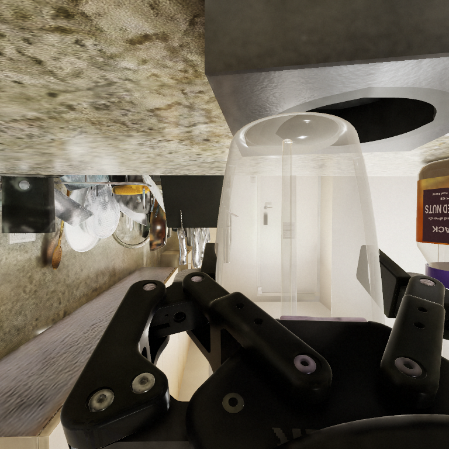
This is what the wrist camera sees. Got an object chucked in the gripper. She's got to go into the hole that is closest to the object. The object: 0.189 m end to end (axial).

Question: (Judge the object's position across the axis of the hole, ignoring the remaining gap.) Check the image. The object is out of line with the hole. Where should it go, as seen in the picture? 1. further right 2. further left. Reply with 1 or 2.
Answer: 1
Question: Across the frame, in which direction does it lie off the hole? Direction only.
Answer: left
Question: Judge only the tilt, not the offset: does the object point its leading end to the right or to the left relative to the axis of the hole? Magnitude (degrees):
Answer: Left, 1°
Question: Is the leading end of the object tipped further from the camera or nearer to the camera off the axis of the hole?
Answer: Further
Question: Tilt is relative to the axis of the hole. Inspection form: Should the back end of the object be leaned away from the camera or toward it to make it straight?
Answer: The back end should be leaned 4° away from the camera.
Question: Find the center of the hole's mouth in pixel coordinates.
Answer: [348, 127]
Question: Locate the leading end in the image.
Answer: [290, 134]
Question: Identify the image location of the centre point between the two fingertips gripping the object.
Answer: [285, 250]
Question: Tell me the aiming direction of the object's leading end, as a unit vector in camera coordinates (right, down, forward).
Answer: [0.01, -1.00, 0.04]
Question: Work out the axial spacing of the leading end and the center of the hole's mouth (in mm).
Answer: 1.7 mm
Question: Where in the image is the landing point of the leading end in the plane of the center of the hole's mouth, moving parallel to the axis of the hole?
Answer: [290, 130]
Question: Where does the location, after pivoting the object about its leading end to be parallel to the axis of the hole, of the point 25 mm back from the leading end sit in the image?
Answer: [290, 178]
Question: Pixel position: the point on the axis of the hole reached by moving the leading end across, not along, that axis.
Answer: [348, 131]
